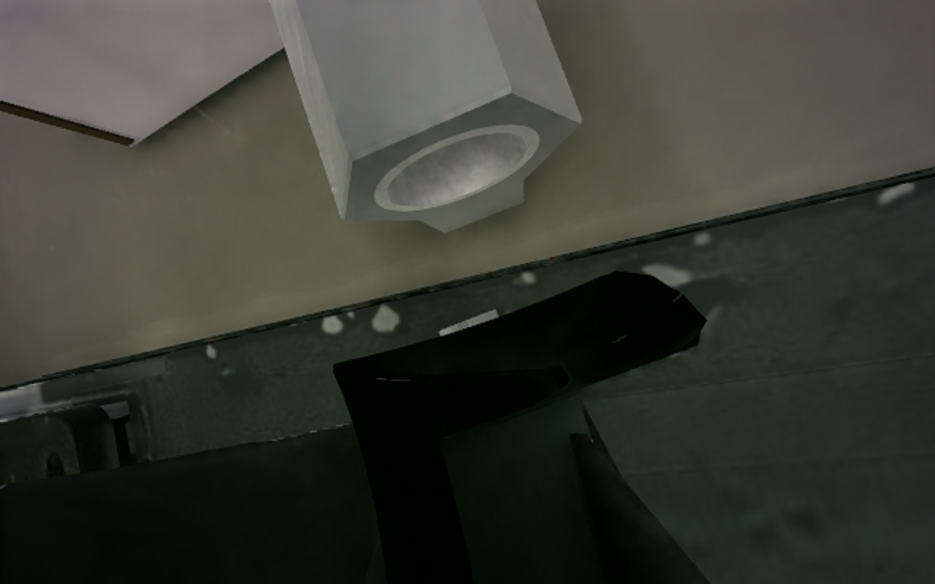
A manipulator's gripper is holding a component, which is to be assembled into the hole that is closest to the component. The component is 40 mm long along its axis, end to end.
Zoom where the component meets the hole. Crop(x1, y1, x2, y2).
crop(210, 60, 550, 400)
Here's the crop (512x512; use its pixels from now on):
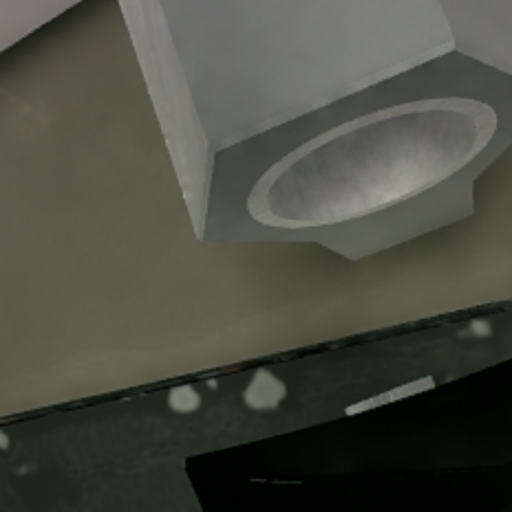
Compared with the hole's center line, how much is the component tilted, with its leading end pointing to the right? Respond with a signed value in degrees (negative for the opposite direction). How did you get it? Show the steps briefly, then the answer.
Leading end at (388, 392)
10 mm back along its center line: (416, 465)
If it were straight, that would be at (414, 466)
The difference has a component of 2.7 px to the right
At about 7.85 px/mm, that's 2.7 / 7.85 = 0.3 mm
Its tail end leans asin(0.3 / 10) = 2° that way, so its leading end points to the left
Final answer: -2
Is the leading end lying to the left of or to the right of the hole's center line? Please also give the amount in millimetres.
left, 7.0 mm
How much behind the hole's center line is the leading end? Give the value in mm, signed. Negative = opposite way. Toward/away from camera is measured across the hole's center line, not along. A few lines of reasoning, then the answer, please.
Leading end at (388, 392), hole at (373, 172)
Gap along the axis ≈ 23.0 mm
Pushed straight in, it lands at (330, 228)
Its miss has a component of 37.8 px away from the viewer
Scale that way ≈ 2.68 px/mm
Offset = 37.8 / 2.68 = 14.1 mm
Final answer: 14.1
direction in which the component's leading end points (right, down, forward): [-0.36, -0.93, 0.08]
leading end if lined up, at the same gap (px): (444, 370)
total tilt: 2°
